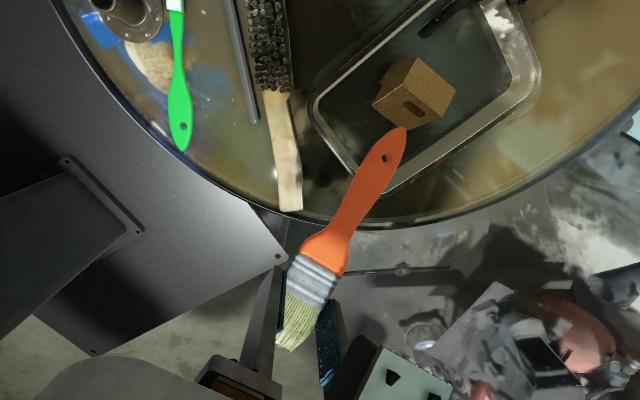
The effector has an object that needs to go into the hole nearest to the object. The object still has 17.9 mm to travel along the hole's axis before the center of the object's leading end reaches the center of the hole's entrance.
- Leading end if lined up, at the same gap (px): (402, 129)
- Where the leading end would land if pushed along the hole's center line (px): (414, 107)
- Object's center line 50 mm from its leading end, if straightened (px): (369, 188)
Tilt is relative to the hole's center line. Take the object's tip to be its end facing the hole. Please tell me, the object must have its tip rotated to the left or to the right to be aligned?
To the left.
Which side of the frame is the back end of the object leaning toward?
Left
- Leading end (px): (402, 128)
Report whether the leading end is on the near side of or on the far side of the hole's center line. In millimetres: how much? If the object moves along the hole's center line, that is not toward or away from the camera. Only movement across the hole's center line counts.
Near side, 2 mm
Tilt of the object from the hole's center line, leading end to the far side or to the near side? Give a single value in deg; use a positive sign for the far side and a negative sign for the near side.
-2
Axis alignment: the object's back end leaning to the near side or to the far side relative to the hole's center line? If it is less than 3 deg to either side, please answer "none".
none
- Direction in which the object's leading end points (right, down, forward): [0.53, -0.84, 0.10]
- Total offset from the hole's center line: 2 mm
